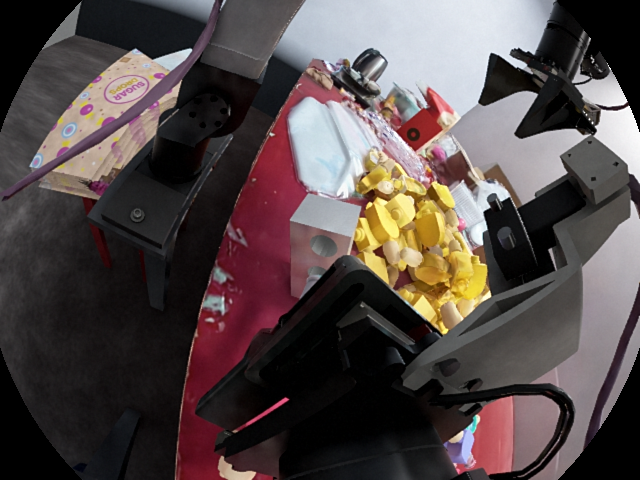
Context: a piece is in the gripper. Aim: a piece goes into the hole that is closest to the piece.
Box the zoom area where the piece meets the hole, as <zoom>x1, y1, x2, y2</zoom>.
<zoom>280, 230, 380, 330</zoom>
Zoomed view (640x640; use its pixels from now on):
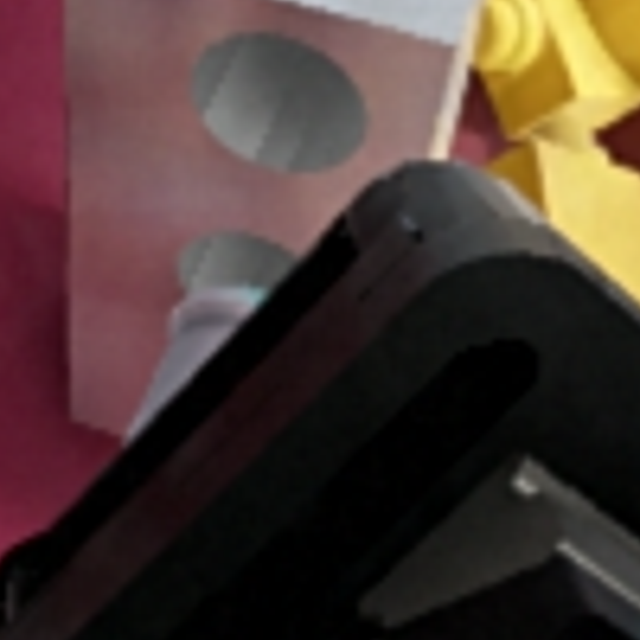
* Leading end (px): (255, 337)
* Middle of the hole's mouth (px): (253, 288)
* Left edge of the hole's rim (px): (177, 257)
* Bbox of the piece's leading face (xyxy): [177, 281, 335, 389]

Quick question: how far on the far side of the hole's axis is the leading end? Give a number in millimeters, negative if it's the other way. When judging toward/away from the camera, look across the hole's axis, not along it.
-6.3

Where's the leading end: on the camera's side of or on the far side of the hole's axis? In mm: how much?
Camera's side, 6.3 mm

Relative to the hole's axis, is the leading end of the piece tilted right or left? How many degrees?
Right, 1 degree
